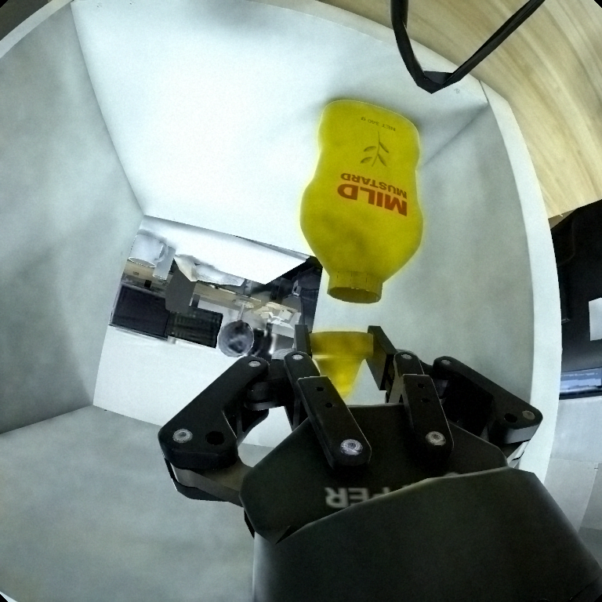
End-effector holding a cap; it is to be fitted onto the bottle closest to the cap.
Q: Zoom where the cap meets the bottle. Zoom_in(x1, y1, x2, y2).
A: zoom_in(270, 250, 430, 410)
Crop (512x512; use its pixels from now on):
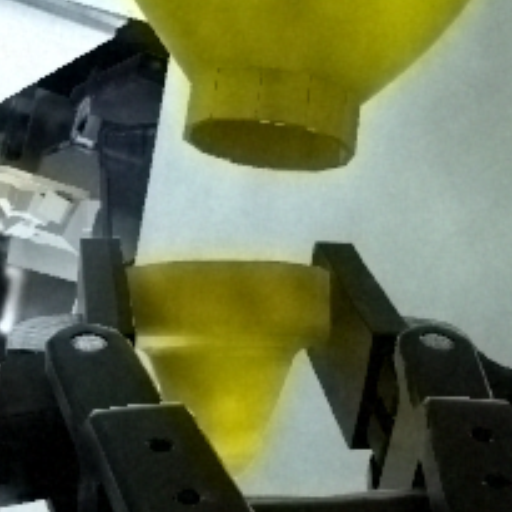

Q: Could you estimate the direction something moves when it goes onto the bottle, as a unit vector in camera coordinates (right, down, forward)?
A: [0.17, -0.95, 0.24]

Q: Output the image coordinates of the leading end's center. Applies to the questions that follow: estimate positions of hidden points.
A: (221, 275)

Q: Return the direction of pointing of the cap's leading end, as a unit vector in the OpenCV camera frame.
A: [0.02, -0.97, 0.26]

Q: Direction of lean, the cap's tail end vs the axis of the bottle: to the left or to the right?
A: right

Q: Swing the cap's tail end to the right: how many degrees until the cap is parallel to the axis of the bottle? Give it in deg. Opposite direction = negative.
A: -9

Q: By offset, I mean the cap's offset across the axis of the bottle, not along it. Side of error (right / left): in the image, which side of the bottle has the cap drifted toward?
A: Left

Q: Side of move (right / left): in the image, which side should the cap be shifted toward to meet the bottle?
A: Right

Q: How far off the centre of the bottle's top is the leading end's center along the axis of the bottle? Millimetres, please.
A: 25.2 mm

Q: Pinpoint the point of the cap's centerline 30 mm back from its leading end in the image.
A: (220, 446)

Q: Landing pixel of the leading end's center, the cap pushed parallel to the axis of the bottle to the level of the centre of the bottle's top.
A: (241, 139)

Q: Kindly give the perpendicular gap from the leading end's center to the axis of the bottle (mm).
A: 5.4 mm
